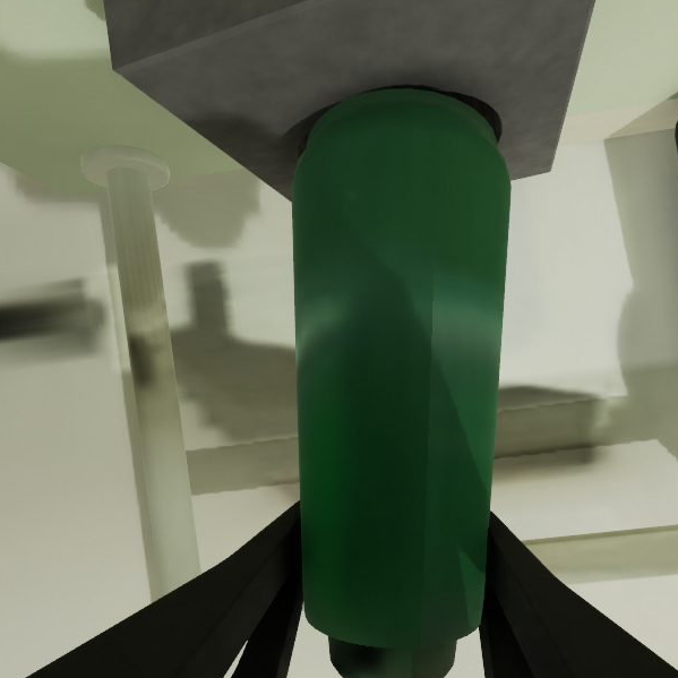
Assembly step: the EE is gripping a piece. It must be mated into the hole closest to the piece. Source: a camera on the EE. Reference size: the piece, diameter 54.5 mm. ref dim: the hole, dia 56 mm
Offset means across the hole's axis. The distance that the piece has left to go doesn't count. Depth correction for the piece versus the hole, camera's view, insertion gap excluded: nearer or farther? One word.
farther
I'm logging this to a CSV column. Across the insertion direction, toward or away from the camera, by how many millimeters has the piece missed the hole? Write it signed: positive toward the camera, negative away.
8
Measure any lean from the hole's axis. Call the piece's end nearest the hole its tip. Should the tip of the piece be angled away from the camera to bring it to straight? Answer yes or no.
no
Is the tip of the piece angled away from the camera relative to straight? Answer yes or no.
yes
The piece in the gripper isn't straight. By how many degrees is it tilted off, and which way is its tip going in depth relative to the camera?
10°, tip away from the camera
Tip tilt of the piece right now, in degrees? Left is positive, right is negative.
-8°
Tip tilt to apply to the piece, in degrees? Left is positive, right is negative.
+8°
